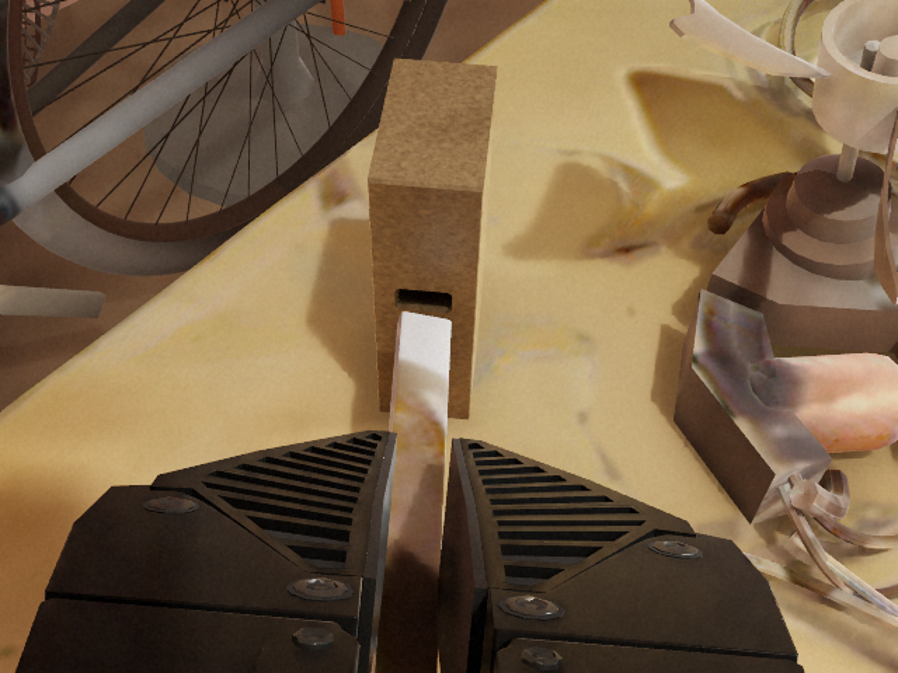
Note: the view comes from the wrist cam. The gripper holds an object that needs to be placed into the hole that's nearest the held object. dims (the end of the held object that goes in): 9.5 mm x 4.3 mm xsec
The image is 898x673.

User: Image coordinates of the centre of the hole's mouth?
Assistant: [423, 301]
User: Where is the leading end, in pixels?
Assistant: [424, 322]
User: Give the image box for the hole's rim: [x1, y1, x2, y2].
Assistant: [394, 288, 452, 313]
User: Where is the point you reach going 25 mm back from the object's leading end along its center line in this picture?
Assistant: [417, 440]
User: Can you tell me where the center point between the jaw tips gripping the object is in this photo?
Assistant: [416, 526]
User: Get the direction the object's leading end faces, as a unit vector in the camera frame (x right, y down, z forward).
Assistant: [0.03, -0.79, 0.62]
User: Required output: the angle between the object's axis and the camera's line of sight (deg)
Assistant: 51.3°
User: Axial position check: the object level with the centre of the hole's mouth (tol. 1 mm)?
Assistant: No
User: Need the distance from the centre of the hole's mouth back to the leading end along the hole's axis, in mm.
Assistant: 7.2 mm
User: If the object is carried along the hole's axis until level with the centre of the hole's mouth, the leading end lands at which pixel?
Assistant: [428, 293]
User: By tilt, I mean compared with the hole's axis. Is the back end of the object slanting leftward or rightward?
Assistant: It slants rightward.
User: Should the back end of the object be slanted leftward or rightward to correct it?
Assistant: It should be slanted leftward.
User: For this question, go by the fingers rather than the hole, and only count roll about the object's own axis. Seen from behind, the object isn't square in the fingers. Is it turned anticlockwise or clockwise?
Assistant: clockwise
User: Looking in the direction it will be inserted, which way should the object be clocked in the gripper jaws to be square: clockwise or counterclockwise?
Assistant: Counterclockwise
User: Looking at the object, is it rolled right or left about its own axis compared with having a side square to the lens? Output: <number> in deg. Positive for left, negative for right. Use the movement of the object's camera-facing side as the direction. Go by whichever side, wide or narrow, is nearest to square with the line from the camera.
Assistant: -10.5
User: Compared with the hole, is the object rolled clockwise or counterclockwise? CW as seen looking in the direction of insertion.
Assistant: Clockwise
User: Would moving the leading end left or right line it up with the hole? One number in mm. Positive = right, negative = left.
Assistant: -0.8
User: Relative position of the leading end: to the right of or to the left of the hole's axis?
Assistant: Right
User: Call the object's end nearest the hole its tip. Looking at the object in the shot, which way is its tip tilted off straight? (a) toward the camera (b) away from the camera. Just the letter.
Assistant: a
